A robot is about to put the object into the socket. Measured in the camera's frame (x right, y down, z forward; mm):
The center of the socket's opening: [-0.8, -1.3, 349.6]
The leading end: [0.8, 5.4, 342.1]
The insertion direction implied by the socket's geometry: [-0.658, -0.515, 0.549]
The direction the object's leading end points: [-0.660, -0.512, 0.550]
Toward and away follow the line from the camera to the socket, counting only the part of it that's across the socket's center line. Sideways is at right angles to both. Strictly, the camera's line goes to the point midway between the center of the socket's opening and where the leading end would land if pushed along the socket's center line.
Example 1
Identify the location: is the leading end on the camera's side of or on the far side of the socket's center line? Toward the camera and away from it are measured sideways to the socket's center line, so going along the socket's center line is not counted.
camera's side
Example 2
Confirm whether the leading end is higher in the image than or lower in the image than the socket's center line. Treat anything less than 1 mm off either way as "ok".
lower
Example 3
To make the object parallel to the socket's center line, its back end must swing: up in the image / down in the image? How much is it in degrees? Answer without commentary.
0.2° down
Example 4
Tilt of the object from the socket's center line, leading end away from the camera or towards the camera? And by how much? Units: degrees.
0.0°
